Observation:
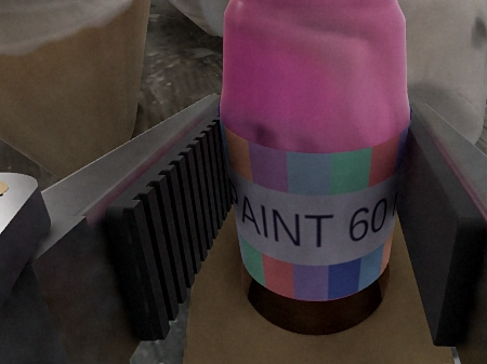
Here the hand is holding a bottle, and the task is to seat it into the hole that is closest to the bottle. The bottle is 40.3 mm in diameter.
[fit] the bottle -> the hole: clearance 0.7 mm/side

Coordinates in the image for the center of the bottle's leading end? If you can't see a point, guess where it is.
[316, 250]

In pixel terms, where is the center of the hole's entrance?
[316, 267]

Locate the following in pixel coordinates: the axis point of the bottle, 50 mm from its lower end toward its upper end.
[316, 62]

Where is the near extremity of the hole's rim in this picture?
[314, 335]

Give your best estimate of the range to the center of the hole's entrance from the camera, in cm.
12.2 cm

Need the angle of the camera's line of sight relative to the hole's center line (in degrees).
33°

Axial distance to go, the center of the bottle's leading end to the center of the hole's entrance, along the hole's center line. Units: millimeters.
4.9 mm

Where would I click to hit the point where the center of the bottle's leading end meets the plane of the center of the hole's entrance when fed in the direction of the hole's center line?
[316, 260]

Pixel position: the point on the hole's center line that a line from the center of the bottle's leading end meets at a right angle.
[316, 257]

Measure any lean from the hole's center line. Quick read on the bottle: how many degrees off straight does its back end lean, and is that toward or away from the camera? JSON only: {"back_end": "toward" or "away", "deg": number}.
{"back_end": "away", "deg": 12}

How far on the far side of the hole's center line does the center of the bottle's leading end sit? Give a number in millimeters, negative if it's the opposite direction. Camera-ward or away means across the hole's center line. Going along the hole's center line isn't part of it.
2.4

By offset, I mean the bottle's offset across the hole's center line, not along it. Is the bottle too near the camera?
No

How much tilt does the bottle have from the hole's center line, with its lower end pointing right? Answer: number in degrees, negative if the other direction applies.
1

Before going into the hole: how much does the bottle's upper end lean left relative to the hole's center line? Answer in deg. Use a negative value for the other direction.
1
